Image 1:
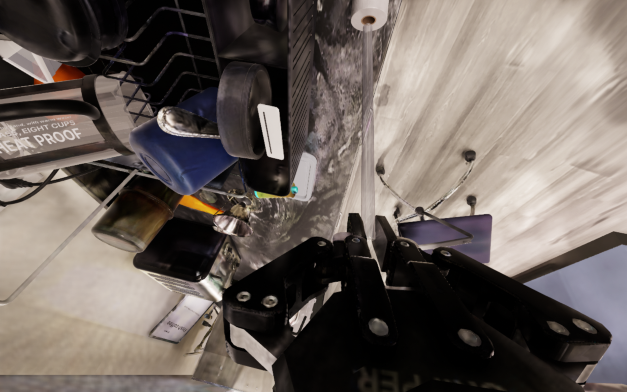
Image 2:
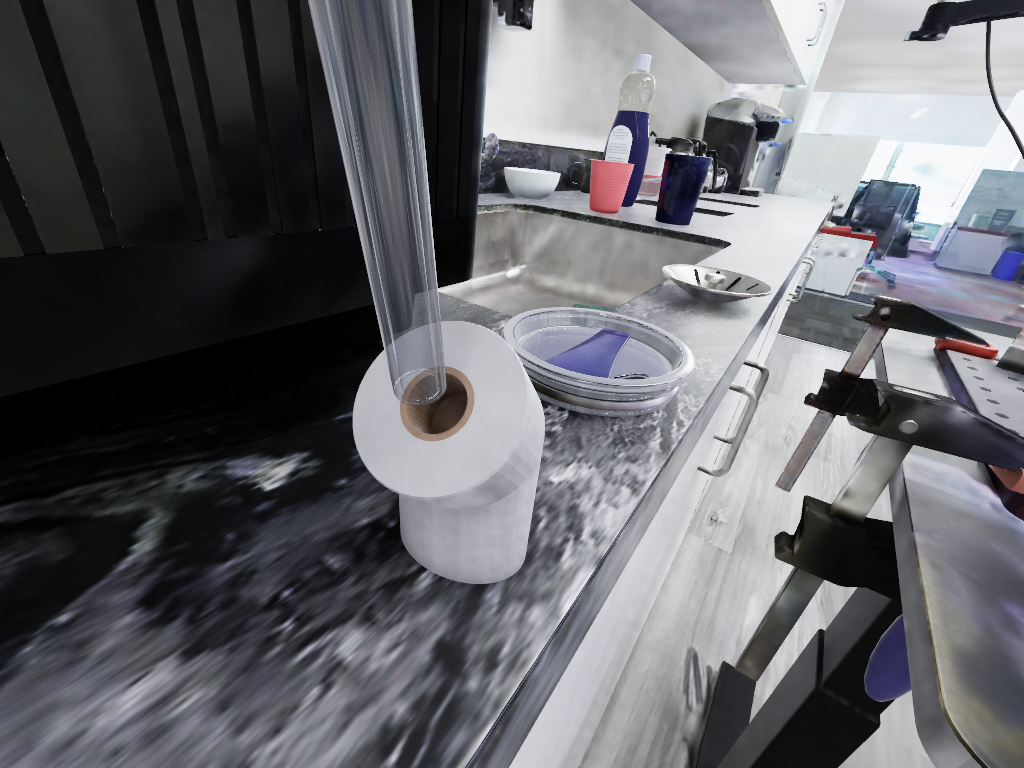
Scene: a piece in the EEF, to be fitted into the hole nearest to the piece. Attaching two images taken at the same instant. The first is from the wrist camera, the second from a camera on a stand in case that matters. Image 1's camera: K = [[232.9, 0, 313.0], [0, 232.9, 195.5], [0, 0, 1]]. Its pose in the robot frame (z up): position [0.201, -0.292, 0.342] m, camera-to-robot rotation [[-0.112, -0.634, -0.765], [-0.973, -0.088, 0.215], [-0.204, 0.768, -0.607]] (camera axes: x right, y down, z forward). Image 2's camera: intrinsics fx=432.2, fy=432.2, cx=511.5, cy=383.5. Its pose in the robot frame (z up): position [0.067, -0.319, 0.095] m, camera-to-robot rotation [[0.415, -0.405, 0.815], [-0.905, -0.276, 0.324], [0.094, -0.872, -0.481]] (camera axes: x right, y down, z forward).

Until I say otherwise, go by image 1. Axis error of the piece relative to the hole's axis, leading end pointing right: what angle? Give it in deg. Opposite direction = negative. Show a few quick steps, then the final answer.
Leading end at (367, 27)
50 mm back along its center line: (367, 62)
If it were straight, that would be at (363, 78)
The difference has a component of 2.9 px right
At about 1.04 px/mm, that's 2.9 / 1.04 = 2.8 mm
Its back end leans asin(2.8 / 50) = 3° that way, so its leading end points left
Answer: -3

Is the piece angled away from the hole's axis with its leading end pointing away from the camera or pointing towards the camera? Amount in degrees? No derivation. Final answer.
27° away

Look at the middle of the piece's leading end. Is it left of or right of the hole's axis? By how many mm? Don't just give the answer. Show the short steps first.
Leading end at (367, 27), hole at (368, 20)
Gap along the axis ≈ 7.2 mm
Pushed straight in, it lands at (368, 20)
Its miss has a component of 0.5 px left
Scale that way ≈ 1.01 px/mm
Offset = 0.5 / 1.01 = 0.5 mm
Answer: 0.5 mm left
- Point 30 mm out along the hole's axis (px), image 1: (365, 51)
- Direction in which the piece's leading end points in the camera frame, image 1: [0.09, -0.92, 0.39]
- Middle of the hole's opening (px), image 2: (436, 402)
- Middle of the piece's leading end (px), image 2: (420, 386)
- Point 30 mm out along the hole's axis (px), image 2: (349, 329)
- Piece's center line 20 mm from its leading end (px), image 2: (405, 290)
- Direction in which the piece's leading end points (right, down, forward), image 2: [-0.04, 0.70, 0.71]
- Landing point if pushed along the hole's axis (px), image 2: (435, 399)

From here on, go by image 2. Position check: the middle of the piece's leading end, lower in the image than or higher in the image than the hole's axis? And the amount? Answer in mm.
0.6 mm higher

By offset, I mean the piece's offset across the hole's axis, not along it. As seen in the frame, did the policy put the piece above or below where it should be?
Above

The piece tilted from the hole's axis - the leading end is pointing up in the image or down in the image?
Down
